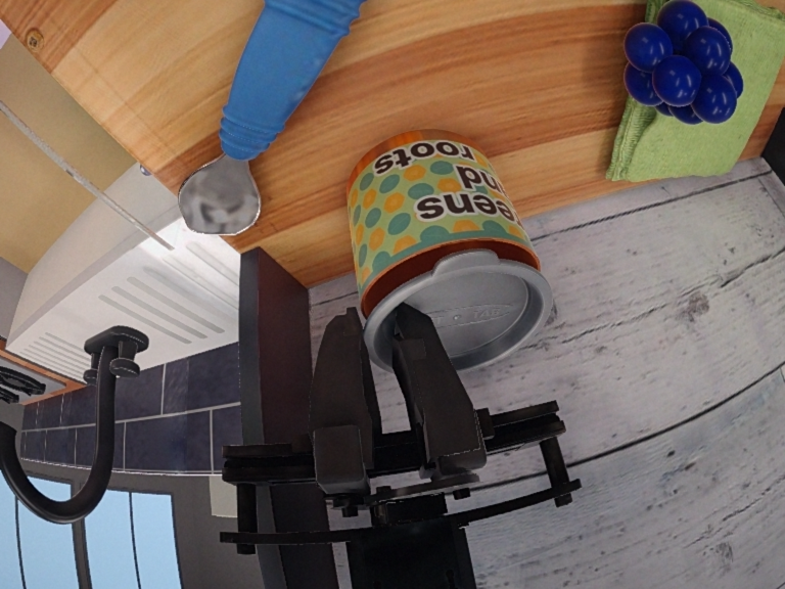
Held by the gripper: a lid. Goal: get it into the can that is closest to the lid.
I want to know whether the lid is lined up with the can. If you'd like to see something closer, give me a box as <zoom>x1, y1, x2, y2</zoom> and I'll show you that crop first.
<zoom>290, 110, 570, 390</zoom>
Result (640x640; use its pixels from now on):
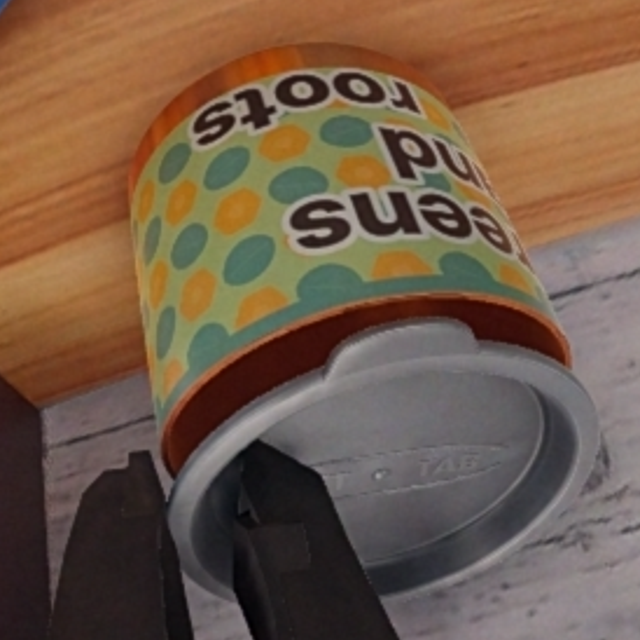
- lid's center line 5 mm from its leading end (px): (388, 500)
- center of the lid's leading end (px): (380, 472)
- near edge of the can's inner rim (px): (340, 312)
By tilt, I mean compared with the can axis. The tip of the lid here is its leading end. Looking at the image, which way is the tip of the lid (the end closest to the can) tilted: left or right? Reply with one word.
left
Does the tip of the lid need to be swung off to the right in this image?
Yes.
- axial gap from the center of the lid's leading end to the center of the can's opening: 5.7 mm
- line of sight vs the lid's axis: 57 deg
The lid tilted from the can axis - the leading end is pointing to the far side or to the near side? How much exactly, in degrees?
9 deg to the far side
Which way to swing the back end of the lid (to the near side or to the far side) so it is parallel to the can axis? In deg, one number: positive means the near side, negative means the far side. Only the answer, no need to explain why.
-9
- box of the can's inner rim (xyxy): [167, 299, 565, 514]
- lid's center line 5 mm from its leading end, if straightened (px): (388, 502)
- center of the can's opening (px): (371, 427)
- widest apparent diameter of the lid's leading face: 357 px
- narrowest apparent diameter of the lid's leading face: 201 px
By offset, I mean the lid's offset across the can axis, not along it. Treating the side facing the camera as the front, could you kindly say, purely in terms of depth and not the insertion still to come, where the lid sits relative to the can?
Behind it
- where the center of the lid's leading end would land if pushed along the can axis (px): (371, 439)
